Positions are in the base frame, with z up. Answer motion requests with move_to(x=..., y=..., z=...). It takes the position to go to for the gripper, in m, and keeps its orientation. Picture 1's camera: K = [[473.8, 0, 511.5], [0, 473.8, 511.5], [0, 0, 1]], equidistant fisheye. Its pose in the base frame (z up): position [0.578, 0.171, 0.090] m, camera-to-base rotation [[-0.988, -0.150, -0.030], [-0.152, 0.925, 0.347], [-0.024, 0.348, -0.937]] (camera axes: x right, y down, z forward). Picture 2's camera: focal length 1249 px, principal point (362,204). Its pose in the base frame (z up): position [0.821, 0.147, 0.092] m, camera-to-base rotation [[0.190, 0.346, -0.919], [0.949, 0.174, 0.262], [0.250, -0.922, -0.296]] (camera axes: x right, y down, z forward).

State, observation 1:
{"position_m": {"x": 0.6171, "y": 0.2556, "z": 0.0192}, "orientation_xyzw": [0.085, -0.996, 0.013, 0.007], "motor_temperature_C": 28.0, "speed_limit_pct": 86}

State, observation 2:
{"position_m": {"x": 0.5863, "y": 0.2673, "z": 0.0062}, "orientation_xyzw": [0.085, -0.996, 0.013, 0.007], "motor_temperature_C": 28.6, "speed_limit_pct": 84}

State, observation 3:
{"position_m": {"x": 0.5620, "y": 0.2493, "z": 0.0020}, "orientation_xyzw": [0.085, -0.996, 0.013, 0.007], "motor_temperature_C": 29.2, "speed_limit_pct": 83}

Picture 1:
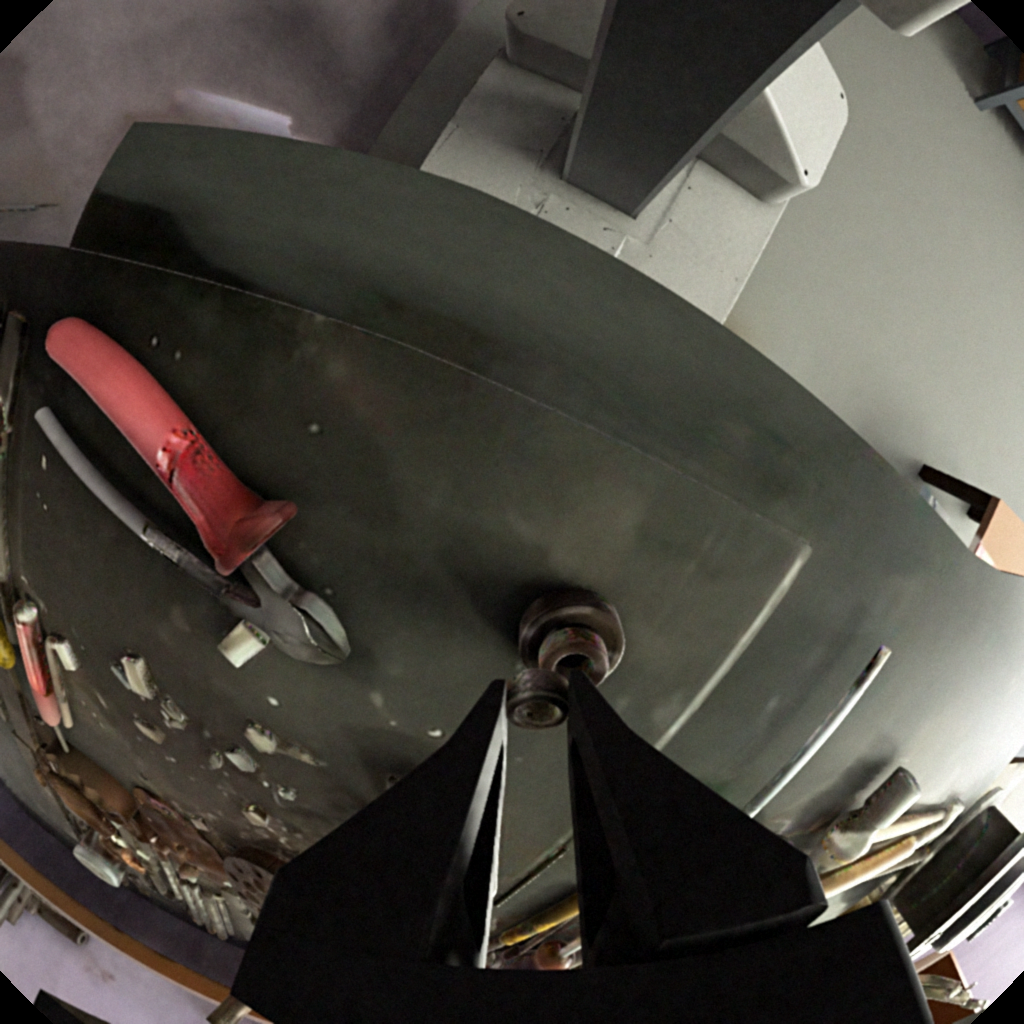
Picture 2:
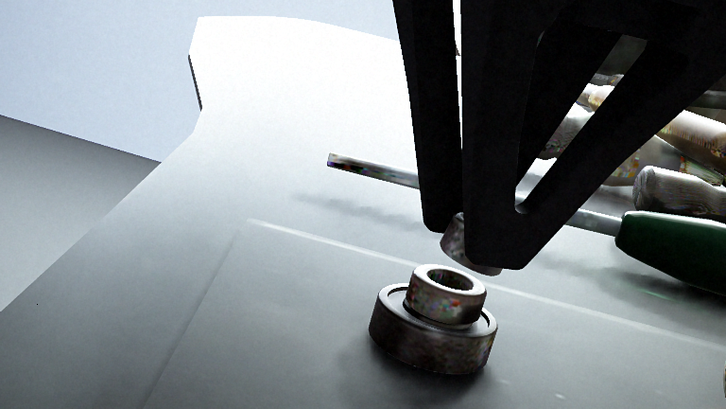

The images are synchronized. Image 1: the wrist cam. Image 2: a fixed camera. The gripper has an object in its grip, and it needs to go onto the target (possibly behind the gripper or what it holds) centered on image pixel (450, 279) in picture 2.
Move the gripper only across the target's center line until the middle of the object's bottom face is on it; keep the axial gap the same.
move_to(x=0.5513, y=0.2504, z=0.0020)

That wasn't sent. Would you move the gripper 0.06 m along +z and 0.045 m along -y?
move_to(x=0.5620, y=0.2043, z=0.0620)

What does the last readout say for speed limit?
83%

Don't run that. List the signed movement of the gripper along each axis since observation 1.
{"x": -0.0551, "y": -0.0063, "z": -0.0172}
